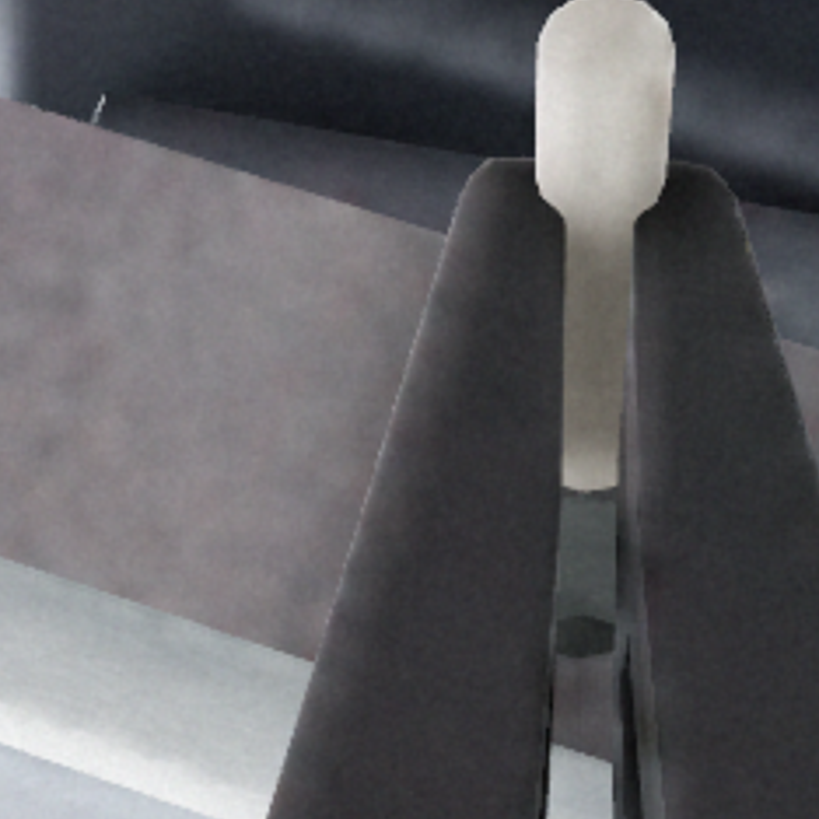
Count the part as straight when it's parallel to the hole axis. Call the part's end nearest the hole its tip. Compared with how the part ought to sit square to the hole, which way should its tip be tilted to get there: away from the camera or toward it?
Away from the camera

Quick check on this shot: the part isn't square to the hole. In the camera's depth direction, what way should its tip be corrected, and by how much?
Away from the camera, 8°

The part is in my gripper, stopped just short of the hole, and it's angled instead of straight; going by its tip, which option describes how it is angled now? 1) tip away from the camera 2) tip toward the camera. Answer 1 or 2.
2

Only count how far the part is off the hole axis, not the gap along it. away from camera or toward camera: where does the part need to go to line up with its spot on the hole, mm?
toward camera, 2 mm

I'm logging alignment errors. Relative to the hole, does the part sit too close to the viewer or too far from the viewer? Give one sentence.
It sits too far from the viewer.
